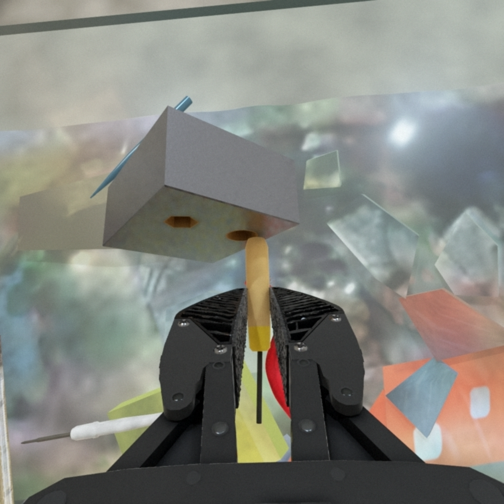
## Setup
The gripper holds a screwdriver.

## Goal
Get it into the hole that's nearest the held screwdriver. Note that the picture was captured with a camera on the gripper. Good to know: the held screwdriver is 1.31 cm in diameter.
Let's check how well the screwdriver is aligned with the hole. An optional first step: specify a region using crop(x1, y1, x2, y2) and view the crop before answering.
crop(200, 220, 310, 330)
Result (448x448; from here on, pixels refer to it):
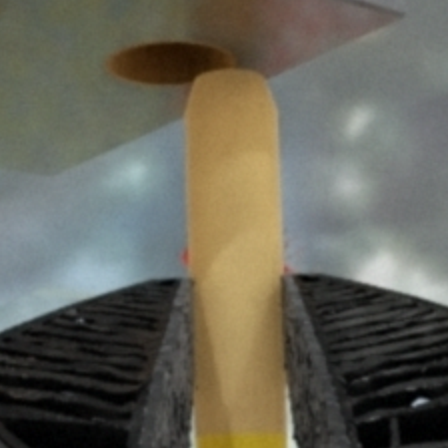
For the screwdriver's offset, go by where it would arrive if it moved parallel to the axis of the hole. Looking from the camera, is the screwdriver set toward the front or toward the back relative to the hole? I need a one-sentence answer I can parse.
It is set toward the back.
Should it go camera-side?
Yes.
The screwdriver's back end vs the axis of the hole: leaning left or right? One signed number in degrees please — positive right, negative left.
-1
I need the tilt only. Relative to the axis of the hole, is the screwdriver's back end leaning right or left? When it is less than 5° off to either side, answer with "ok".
ok
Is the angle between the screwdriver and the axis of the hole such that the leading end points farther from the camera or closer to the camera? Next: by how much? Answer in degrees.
0°
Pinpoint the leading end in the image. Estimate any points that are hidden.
(229,80)
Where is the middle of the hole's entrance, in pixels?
(170,64)
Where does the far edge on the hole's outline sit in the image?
(172,84)
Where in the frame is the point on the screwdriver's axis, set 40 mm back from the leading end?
(238,364)
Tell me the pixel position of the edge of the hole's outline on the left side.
(109,66)
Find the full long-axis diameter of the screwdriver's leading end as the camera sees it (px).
76 px
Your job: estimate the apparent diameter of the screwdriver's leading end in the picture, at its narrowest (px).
25 px
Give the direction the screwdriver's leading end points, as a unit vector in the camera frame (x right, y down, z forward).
[-0.03, -0.96, 0.29]
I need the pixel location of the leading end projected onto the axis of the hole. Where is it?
(171,77)
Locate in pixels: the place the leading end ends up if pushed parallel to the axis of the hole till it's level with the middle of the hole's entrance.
(229,67)
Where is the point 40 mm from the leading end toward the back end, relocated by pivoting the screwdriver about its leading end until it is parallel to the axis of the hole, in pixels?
(242,363)
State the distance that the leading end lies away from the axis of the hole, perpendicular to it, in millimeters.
8.6 mm
